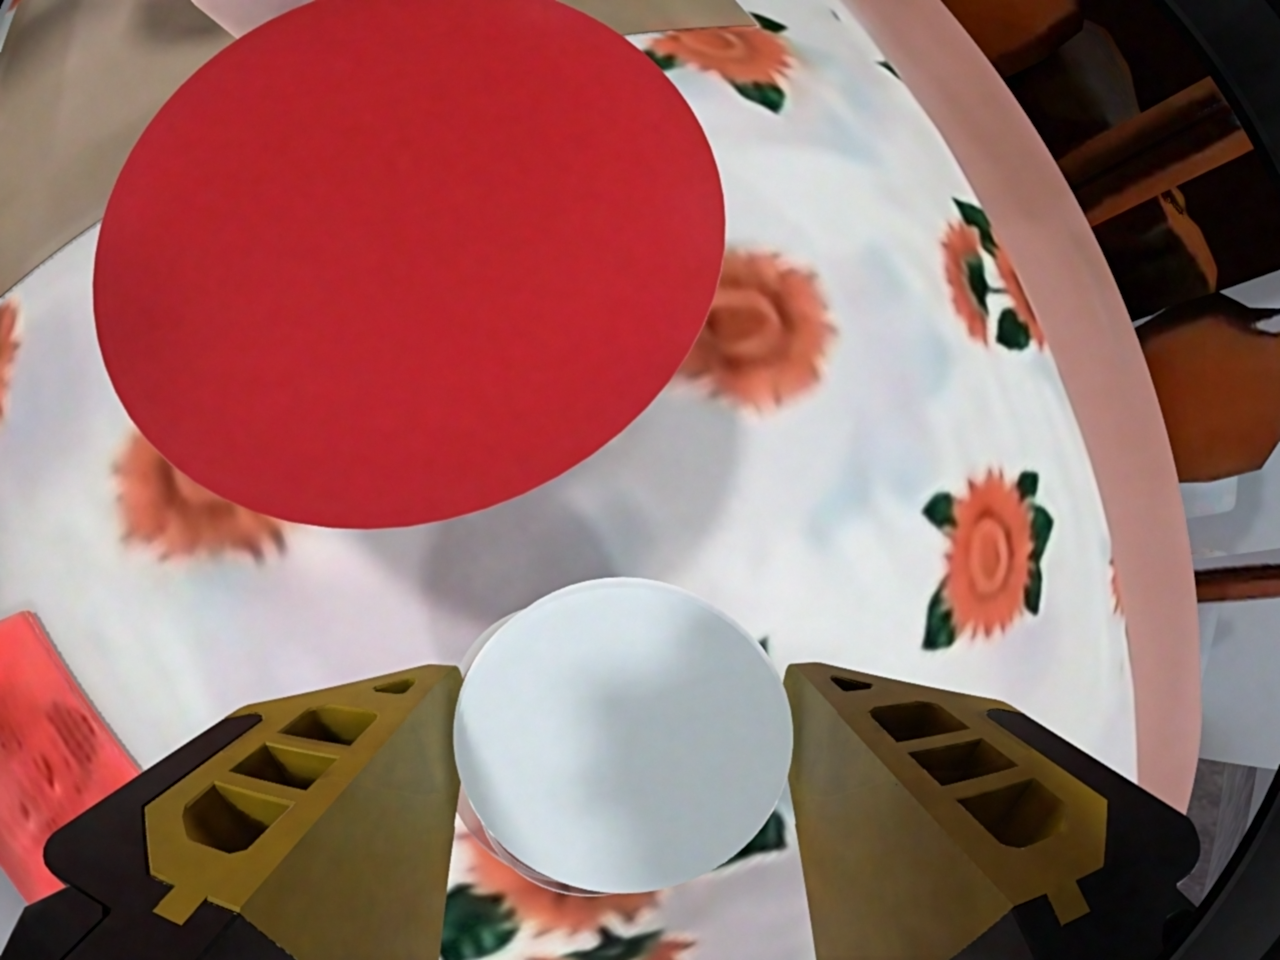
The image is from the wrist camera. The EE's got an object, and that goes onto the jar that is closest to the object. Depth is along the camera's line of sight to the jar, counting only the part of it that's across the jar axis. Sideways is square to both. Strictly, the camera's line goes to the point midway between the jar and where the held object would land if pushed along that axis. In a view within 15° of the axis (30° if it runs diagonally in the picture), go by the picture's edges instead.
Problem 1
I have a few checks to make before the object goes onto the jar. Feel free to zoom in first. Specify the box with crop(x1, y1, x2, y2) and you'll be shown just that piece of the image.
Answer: crop(260, 310, 910, 960)
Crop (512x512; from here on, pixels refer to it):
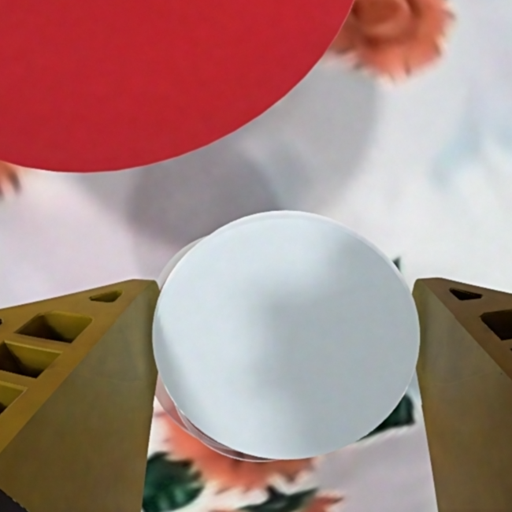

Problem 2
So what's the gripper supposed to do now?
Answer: Swing the object's tail end 12° to the right and 9° further from the camera, pivoting on its leading end. Move the object 9.0 mm to the left and 13.4 mm further from the camera. Then slide it straight on.

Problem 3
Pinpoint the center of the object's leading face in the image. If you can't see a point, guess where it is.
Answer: (286, 333)

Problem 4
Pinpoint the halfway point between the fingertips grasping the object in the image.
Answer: (286, 302)

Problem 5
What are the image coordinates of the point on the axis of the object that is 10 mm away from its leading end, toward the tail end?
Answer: (286, 347)

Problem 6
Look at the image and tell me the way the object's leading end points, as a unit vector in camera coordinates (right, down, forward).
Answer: [-0.03, 0.14, 0.99]

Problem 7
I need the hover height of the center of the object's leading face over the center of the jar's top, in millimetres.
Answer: 8.0

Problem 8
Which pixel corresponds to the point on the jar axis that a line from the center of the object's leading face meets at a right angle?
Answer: (282, 395)

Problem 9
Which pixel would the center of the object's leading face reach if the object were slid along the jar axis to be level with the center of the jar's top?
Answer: (277, 323)
